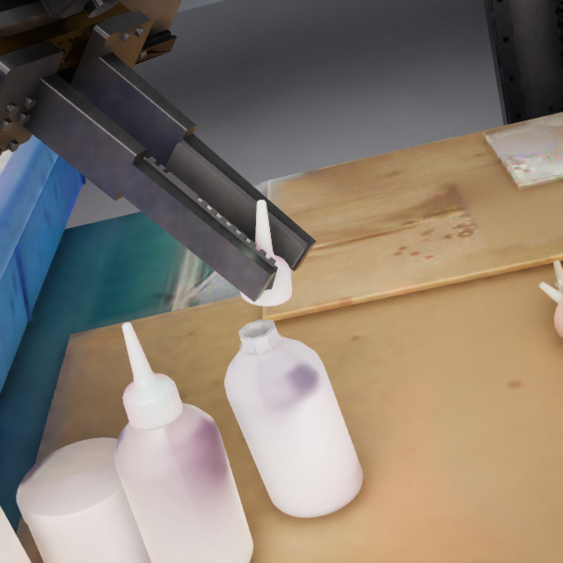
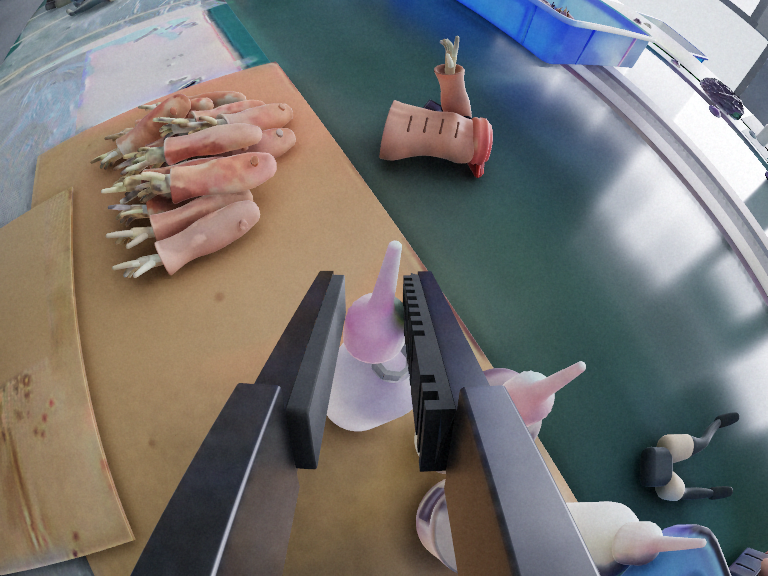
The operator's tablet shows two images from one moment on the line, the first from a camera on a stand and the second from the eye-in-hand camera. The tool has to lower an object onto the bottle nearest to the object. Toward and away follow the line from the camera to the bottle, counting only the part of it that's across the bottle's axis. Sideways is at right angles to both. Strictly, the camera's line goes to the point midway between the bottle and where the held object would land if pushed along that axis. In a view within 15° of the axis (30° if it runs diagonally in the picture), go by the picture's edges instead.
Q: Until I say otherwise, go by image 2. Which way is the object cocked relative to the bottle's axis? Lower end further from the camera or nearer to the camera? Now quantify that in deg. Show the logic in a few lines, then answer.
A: Lower end at (372, 339)
30 mm back along its center line: (389, 260)
If it were straight, that would be at (388, 288)
The difference has a component of 29.0 px further from the camera
At about 4.16 px/mm, that's 29.0 / 4.16 = 7.0 mm
Its upper end leans asin(7.0 / 30) = 13° that way, so its lower end points nearer to the camera
=> nearer, 13°
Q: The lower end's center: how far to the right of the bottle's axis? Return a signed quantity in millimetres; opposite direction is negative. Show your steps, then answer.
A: Lower end at (372, 339), bottle at (394, 356)
Gap along the axis ≈ 8.7 mm
Pushed straight on, it lands at (369, 349)
Its miss has a component of 25.7 px to the left
Scale that way ≈ 3.4 px/mm
Offset = 25.7 / 3.4 = 7.6 mm
=> -7.6
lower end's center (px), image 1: (266, 294)
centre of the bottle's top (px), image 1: (257, 329)
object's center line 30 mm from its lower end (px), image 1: (263, 214)
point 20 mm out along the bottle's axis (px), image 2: (407, 332)
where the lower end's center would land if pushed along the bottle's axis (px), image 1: (272, 317)
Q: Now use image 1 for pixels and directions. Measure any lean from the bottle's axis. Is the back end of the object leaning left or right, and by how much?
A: Right, 11°
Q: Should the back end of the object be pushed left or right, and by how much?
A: Left, 11°
